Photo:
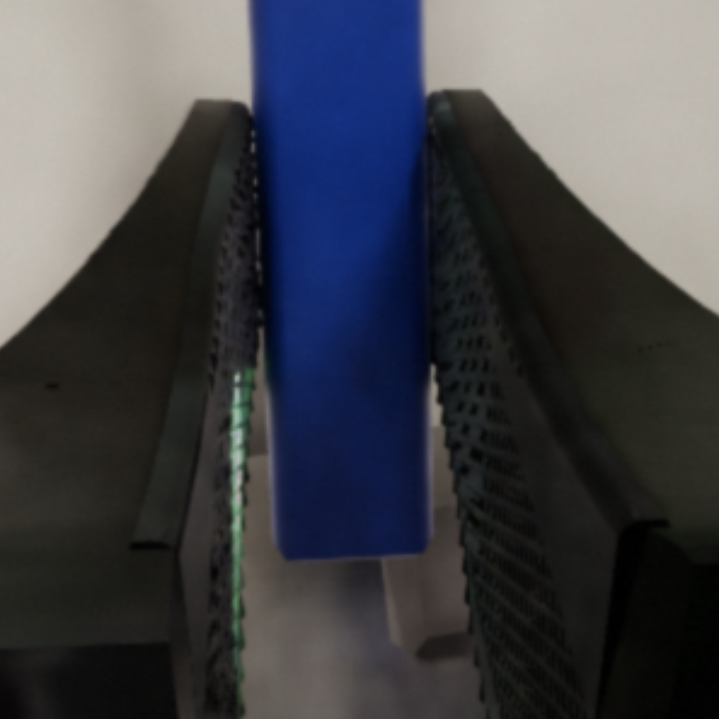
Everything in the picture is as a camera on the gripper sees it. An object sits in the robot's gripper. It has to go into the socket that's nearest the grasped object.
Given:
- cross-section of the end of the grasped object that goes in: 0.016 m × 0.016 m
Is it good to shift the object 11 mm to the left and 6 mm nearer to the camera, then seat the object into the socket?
No. That move goes the wrong way. Tilt the object's tail end 9.6° to the left and 11.9° nearer to the camera, pivoting on its leading end. Move the object 11 mm to the right and 6 mm nearer to the camera. Then push it straight in.
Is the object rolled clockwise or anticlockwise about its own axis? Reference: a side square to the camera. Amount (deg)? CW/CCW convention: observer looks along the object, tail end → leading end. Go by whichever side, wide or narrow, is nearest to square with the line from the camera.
Anticlockwise, 3.2°
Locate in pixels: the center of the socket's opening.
[469, 573]
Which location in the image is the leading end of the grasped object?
[349, 524]
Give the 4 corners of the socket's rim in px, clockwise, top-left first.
[376, 517], [536, 491], [575, 638], [393, 666]
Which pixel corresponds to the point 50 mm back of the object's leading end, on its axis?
[334, 61]
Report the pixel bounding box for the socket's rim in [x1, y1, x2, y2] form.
[376, 491, 575, 666]
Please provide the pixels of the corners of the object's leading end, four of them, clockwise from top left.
[281, 486], [408, 480], [426, 566], [284, 573]
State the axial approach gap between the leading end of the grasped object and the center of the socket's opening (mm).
3 mm
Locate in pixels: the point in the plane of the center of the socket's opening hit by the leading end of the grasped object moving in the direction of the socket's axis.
[355, 546]
